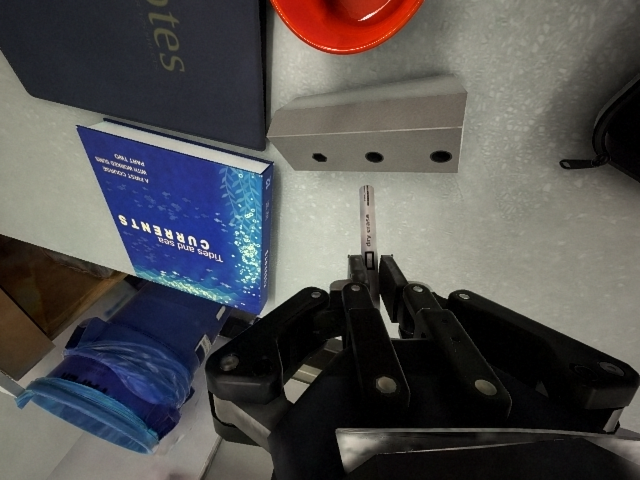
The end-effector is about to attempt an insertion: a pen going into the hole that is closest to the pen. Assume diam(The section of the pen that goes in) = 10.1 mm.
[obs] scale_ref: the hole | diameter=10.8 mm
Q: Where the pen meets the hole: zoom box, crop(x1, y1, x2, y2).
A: crop(310, 120, 430, 240)
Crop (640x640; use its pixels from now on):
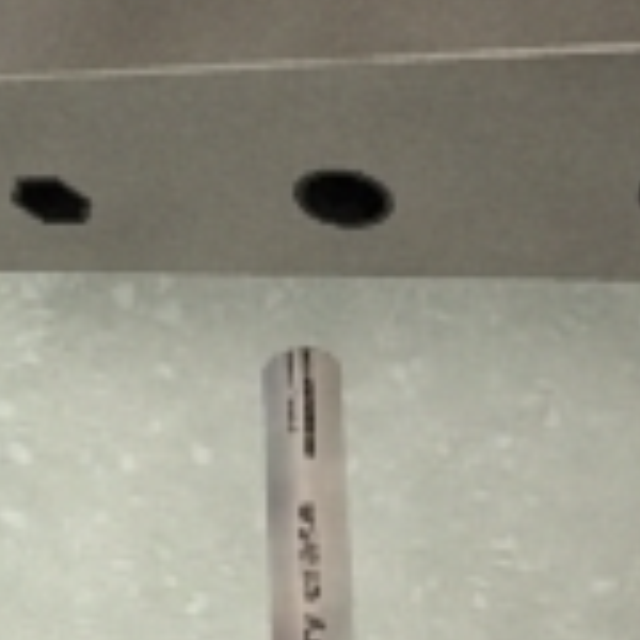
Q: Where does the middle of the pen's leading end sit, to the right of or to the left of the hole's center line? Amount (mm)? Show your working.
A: Leading end at (301, 366), hole at (343, 199)
Gap along the axis ≈ 24.0 mm
Pushed straight in, it lands at (339, 206)
Its miss has a component of 2.2 px to the left
Scale that way ≈ 7.58 px/mm
Offset = 2.2 / 7.58 = 0.3 mm
Final answer: left, 0.3 mm
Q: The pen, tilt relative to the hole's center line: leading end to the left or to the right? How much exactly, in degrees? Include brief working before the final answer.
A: Leading end at (301, 366)
30 mm back along its center line: (310, 578)
If it were straight, that would be at (251, 580)
The difference has a component of 56.9 px to the right
At about 8.18 px/mm, that's 56.9 / 8.18 = 7.0 mm
Its tail end leans asin(7.0 / 30) = 13° that way, so its leading end points to the left
Final answer: left, 13°
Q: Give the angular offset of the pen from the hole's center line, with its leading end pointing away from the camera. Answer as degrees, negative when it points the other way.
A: 6
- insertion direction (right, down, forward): [0.25, -0.94, 0.25]
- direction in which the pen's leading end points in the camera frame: [0.02, -0.93, 0.36]
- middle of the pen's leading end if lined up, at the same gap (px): (305, 360)
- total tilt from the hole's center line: 15°
